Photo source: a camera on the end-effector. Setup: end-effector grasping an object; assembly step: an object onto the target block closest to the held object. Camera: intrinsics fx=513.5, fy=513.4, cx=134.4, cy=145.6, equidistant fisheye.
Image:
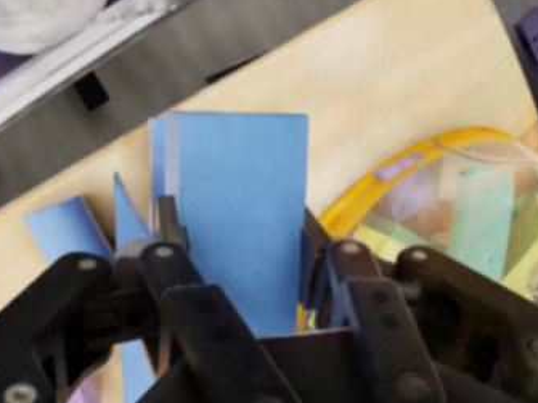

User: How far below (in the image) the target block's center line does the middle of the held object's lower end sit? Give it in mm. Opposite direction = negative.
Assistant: -3.0
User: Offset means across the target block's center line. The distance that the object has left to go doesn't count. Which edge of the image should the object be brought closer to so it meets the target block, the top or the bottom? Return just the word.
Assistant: bottom
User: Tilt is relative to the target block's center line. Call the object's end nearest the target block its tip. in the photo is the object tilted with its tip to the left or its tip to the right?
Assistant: right
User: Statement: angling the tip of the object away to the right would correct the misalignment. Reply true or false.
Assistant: false
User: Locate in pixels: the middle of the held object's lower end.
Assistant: [207, 200]
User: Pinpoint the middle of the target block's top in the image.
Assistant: [185, 184]
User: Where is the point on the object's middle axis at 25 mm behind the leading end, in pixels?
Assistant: [216, 211]
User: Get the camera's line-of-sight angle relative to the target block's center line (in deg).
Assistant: 11
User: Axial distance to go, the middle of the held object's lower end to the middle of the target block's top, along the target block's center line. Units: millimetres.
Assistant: Can't tell exactly when looking along the axis: probably 58 to 87 mm. A side view would settle it.
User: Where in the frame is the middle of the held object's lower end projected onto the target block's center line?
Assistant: [206, 206]
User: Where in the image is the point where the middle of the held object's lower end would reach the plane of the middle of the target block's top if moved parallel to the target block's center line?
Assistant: [185, 179]
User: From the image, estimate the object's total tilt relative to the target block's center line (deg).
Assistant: 2
